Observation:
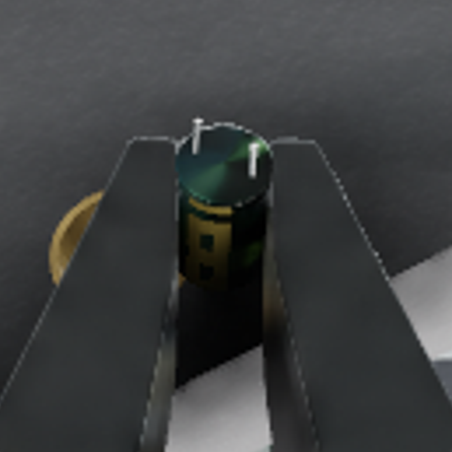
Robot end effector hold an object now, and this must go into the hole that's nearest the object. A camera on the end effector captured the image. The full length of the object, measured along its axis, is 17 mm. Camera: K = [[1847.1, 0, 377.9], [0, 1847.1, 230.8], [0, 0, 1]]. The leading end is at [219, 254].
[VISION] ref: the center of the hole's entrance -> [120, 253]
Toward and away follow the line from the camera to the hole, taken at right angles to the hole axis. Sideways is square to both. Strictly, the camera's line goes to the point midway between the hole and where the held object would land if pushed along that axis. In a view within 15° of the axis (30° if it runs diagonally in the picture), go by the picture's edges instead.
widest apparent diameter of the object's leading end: 96 px
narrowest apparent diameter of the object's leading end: 80 px
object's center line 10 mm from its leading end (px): [223, 186]
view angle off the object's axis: 34°
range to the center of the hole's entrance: 16.7 cm
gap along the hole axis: 4 mm
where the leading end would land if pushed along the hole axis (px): [225, 273]
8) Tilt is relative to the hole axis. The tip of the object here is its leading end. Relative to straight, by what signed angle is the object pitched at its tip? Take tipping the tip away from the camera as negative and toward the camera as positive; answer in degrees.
+7°
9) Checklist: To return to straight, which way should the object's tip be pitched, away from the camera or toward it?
The tip should be pitched 7° away from the camera.
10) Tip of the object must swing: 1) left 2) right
2
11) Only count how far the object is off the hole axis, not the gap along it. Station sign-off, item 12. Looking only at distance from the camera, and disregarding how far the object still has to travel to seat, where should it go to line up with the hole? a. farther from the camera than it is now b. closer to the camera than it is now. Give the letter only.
a
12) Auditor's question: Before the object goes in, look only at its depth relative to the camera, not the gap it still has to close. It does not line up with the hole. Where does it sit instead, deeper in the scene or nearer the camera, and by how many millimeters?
Nearer the camera, 5 mm
